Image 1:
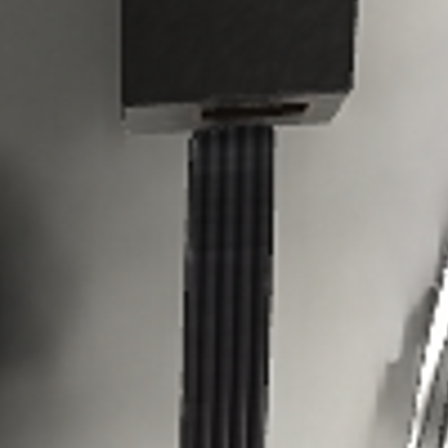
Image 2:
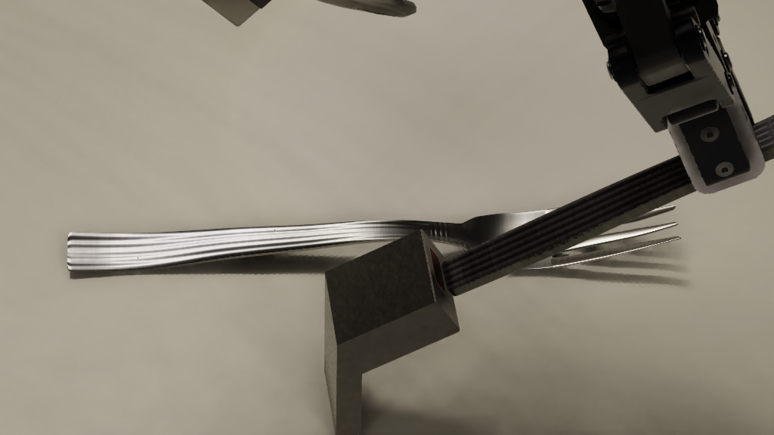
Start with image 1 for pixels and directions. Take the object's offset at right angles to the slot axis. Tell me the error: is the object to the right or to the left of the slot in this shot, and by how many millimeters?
To the left, 3 millimeters
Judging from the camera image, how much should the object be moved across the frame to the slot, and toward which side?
3 mm toward the right
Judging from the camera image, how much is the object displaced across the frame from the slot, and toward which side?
3 mm toward the left
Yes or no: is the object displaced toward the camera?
No
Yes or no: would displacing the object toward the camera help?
Yes
